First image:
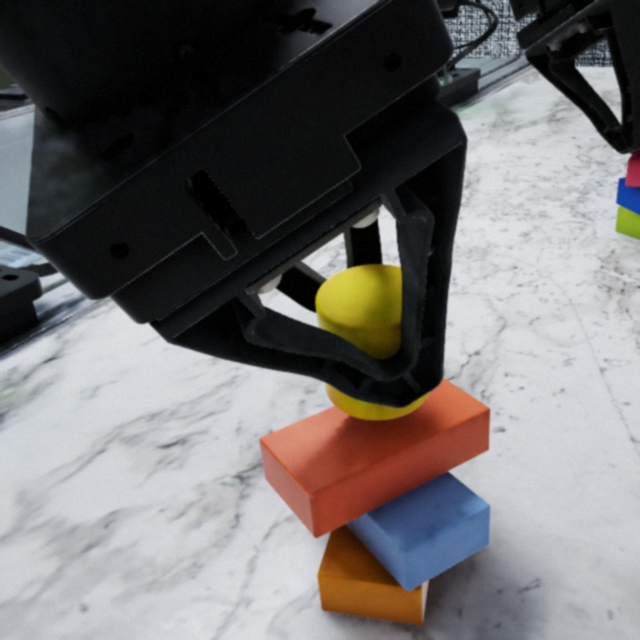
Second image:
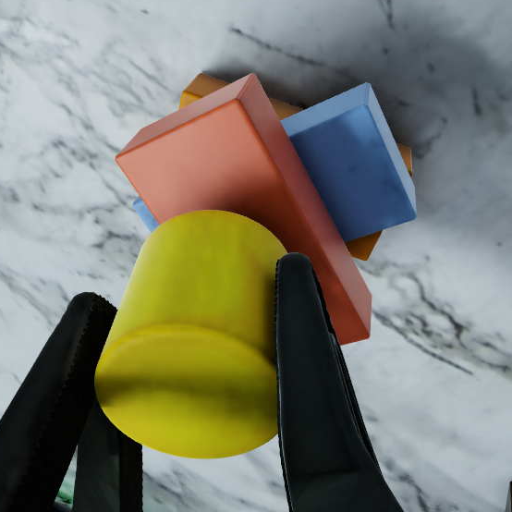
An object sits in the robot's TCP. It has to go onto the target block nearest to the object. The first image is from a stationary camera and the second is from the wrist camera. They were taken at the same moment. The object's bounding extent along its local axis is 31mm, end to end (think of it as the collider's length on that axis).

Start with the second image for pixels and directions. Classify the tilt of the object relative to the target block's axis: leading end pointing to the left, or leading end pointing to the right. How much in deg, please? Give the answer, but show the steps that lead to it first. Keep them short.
Leading end at (215, 273)
30 mm back along its center line: (193, 397)
If it were straight, that would be at (165, 393)
The difference has a component of 28.3 px to the right
At about 6.69 px/mm, that's 28.3 / 6.69 = 4.2 mm
Its tail end leans asin(4.2 / 30) = 8° that way, so its leading end points to the left
Final answer: 8° left

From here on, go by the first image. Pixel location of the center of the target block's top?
(375, 422)

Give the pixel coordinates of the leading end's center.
(378, 384)

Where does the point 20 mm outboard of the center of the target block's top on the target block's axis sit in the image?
(371, 362)

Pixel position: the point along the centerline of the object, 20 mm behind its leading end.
(375, 327)

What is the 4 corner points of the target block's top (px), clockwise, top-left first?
(257, 437), (426, 365), (492, 408), (310, 496)

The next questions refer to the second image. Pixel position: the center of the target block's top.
(248, 254)

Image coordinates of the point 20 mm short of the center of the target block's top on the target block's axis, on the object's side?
(225, 317)

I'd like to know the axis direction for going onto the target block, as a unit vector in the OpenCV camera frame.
[0.20, -0.56, 0.81]

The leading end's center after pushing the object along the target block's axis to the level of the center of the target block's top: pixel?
(227, 245)

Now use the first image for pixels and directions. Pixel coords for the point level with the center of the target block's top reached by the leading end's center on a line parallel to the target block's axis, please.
(379, 413)
